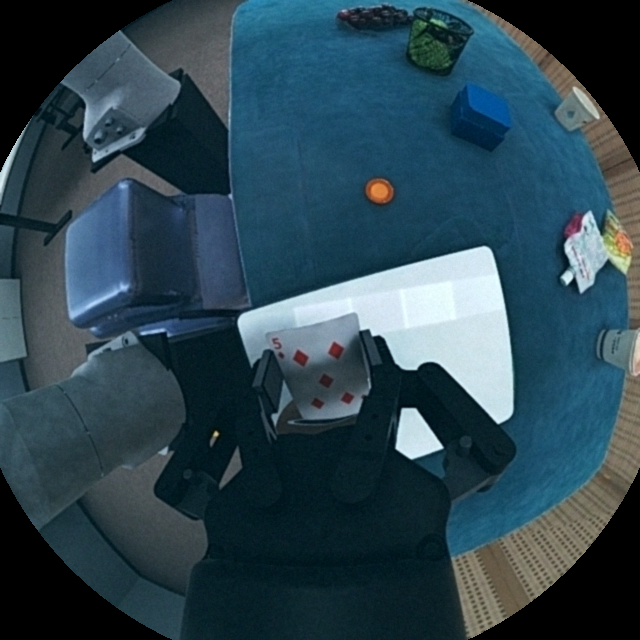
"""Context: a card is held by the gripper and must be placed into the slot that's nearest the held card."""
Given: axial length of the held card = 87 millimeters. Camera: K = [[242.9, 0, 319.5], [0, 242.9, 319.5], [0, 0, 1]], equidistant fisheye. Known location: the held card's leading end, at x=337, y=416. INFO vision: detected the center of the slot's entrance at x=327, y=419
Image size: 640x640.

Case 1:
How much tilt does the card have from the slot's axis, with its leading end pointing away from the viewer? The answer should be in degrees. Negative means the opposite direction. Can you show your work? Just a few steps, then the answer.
If it were straight, the card would be seen about 41° from end-on
It's seen about 37° from end-on
Its rear end leans 41 - 37 = 4° toward the viewer, so its leading end points away from the viewer
Final answer: +4
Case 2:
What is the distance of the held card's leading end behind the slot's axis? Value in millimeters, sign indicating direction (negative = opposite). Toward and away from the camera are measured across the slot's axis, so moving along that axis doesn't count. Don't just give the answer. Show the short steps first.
Leading end at x=337, y=416, slot at x=327, y=419
Gap along the axis ≈ 7.6 mm
Pushed straight in, it lands at x=339, y=422
Its miss has a component of 5.6 px toward the viewer
Scale that way ≈ 0.91 px/mm
Offset = 5.6 / 0.91 = 6.2 mm
Final answer: -6.2
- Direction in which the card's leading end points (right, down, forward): [0.22, 0.84, 0.49]
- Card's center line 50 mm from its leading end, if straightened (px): x=323, y=368
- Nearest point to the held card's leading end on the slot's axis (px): x=325, y=414
